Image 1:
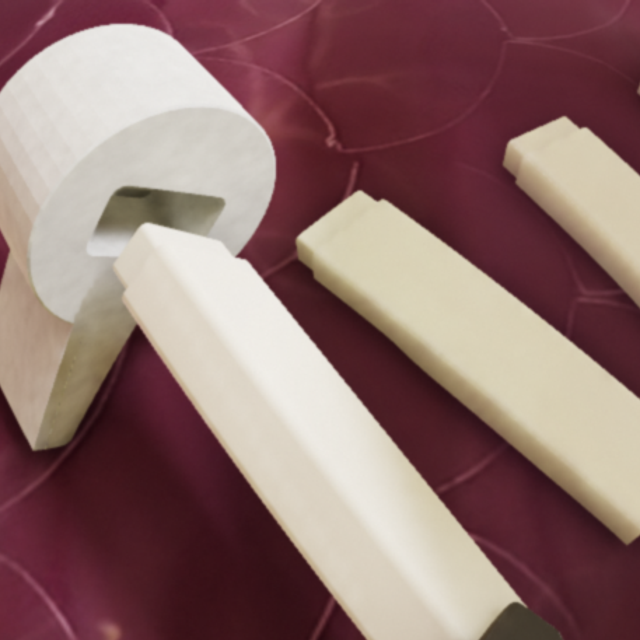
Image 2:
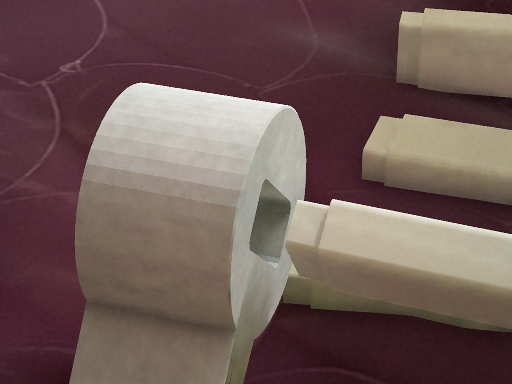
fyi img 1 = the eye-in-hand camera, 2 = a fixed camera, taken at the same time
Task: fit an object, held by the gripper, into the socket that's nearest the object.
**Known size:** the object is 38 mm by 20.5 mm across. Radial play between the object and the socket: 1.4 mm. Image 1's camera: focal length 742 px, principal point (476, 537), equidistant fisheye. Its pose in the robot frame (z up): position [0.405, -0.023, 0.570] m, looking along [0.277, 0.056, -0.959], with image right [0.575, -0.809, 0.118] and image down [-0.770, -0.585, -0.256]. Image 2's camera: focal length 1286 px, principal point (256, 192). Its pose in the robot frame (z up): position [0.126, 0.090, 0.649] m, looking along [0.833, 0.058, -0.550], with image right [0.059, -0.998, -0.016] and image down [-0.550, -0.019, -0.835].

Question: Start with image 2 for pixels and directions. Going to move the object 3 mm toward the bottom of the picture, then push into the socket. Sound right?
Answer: No. That move goes the wrong way. Roll the object 9° anticlockwise, as seen from its rear end. Move the object 3 mm toward the top of the picture. Then guide it straight in.
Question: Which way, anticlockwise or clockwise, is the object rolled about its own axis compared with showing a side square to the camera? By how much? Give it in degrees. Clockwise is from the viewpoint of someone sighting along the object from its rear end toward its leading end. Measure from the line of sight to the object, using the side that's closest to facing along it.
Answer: 17° clockwise
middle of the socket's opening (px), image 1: (157, 224)
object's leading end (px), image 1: (169, 254)
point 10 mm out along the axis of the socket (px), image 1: (173, 246)
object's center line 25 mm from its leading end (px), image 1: (213, 314)
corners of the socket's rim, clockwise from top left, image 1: (116, 184), (229, 198), (193, 259), (82, 255)
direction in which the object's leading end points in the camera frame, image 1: [-0.63, -0.77, 0.10]
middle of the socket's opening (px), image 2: (271, 224)
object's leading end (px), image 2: (298, 239)
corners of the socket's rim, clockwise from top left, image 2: (263, 176), (292, 203), (277, 269), (247, 248)
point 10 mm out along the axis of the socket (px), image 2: (300, 230)
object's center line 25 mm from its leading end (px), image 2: (373, 254)
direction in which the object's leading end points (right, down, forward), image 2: [-0.95, -0.19, 0.26]
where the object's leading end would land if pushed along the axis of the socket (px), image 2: (269, 233)
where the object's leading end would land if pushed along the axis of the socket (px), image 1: (153, 233)
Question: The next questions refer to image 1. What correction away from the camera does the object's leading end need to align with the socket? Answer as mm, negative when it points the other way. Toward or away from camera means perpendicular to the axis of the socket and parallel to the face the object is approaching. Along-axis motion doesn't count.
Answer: -2
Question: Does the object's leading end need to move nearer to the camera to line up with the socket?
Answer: yes
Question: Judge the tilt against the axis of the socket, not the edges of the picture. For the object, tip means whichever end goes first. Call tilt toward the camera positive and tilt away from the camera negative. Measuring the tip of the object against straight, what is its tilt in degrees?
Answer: +2°
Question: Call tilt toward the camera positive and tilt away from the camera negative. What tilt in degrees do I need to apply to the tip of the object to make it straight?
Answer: -2°
